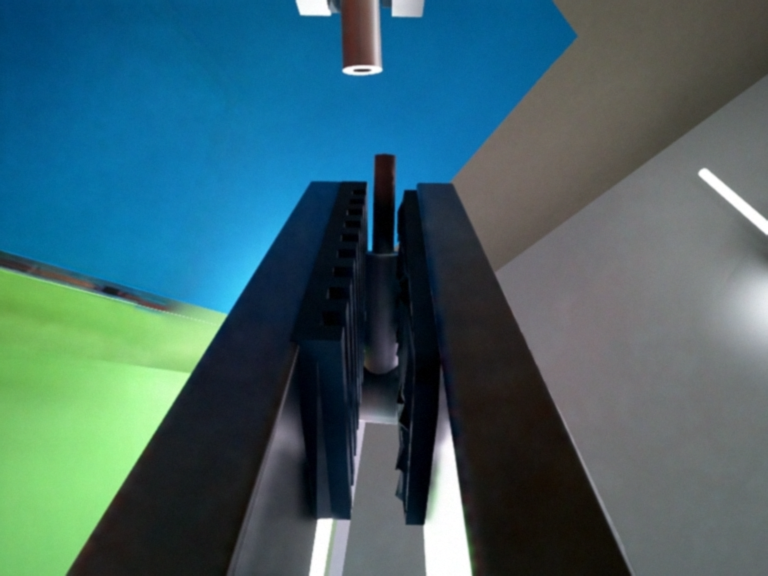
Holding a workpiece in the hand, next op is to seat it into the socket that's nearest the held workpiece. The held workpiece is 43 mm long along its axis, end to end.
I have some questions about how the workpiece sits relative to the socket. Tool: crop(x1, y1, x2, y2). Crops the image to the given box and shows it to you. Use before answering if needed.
crop(160, 0, 550, 390)
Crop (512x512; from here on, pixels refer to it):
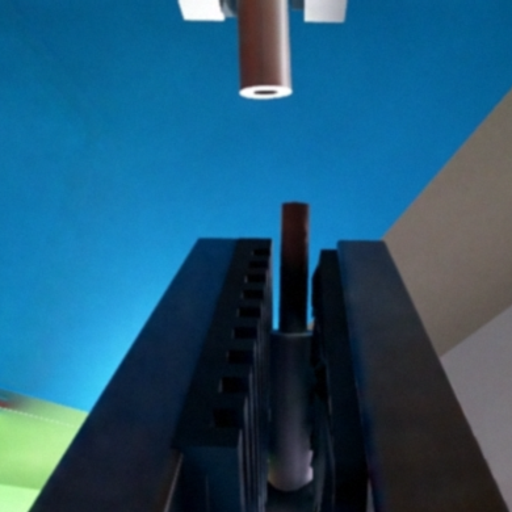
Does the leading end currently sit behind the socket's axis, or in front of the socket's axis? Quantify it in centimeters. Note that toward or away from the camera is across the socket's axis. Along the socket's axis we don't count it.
in front, 1.04 cm
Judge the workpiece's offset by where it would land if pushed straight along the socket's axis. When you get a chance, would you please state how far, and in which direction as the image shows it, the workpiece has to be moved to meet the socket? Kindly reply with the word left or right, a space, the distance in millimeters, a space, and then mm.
left 3.7 mm
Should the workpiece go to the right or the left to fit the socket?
It should go to the left.
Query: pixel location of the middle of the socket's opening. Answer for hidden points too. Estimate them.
[265, 91]
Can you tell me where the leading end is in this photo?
[295, 201]
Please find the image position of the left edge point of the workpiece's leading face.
[281, 200]
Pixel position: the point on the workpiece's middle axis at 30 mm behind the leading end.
[290, 454]
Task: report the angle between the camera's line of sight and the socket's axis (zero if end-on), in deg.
76°
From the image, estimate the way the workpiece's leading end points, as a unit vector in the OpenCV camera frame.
[0.02, -0.98, -0.21]
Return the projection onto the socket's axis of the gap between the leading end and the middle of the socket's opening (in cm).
1.38 cm
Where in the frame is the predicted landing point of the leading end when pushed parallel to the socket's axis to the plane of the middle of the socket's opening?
[297, 66]
